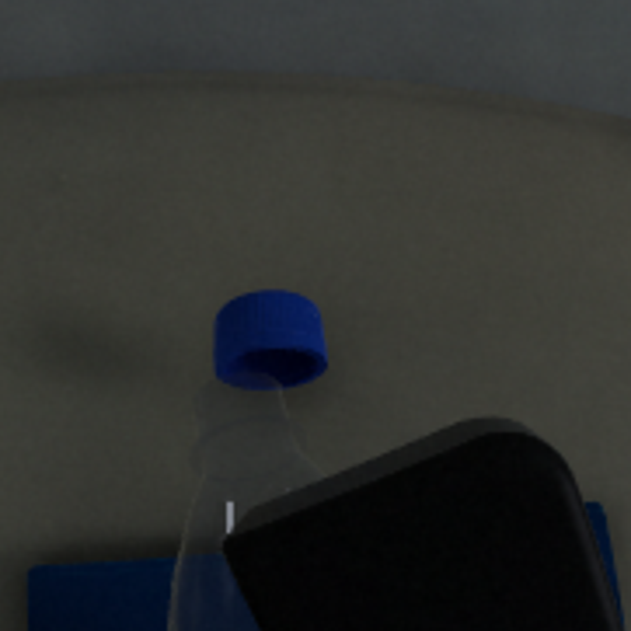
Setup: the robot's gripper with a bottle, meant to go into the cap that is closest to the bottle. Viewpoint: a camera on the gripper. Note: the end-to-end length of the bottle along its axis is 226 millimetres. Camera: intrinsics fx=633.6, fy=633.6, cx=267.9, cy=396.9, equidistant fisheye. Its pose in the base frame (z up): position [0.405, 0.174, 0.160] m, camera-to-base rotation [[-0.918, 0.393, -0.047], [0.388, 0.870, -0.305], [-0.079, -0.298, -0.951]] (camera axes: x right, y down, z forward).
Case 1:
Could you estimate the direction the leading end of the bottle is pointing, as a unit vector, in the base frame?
[-0.14, -0.95, -0.27]
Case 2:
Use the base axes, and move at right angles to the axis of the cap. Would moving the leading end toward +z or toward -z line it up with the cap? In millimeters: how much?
Unclear from this view: somewhere between 1 mm -z and 9 mm +z. I'd look again from closer, or from another side.
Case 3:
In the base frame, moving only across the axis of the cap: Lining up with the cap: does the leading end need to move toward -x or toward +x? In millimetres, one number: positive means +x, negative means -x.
-10
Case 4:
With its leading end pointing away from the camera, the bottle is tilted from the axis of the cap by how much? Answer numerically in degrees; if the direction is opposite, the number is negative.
12.9
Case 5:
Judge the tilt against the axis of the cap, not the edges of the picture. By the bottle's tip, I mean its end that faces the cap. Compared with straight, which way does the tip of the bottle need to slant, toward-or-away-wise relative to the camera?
Toward the camera
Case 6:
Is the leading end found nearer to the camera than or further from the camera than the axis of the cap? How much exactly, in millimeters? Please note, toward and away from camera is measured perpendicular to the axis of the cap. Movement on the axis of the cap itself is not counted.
Unclear from this view: probably between 1 mm nearer and 10 mm further. A closer look or another angle would help.
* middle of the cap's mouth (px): (271, 369)
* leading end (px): (236, 399)
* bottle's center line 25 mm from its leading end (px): (255, 478)
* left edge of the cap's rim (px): (223, 371)
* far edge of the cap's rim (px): (271, 387)
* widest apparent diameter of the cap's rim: 94 px
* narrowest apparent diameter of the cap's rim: 38 px
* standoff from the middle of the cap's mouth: 7 mm
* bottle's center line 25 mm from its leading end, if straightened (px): (240, 487)
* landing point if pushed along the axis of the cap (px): (235, 375)
